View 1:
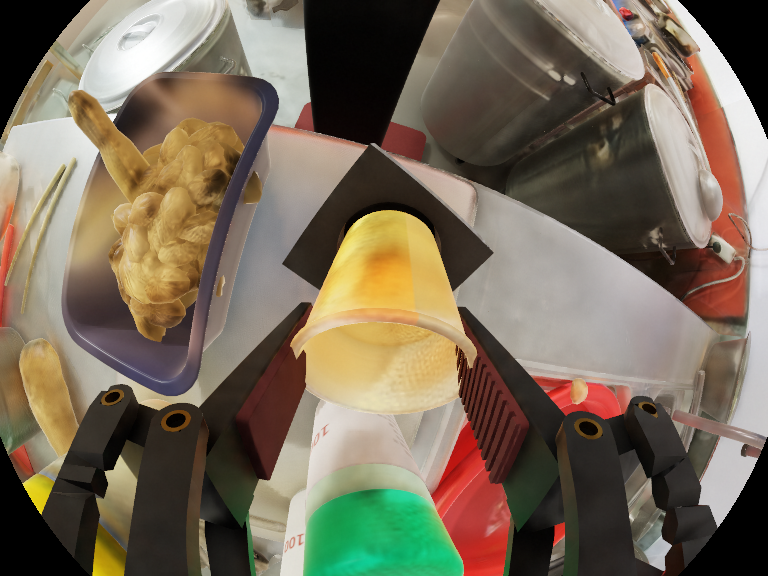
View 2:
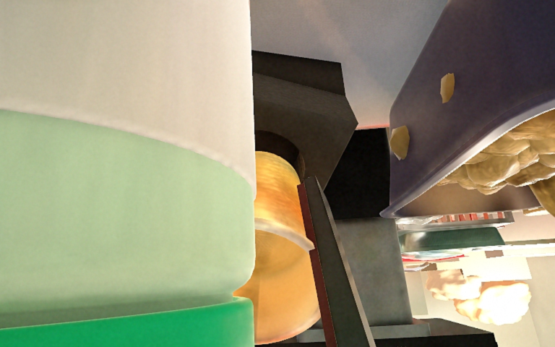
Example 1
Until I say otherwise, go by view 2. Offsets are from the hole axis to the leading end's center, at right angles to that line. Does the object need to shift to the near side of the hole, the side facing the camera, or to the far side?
near
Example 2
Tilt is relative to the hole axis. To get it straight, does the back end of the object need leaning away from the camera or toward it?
Away from the camera
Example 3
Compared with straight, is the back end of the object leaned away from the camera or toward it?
Toward the camera
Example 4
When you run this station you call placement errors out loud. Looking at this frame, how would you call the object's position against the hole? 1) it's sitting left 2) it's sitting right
2
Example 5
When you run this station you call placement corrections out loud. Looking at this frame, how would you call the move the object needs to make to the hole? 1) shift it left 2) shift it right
1
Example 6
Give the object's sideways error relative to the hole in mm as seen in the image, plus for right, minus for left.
+2 mm
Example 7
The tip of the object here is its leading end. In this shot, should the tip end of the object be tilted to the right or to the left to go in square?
It should be tilted to the left.
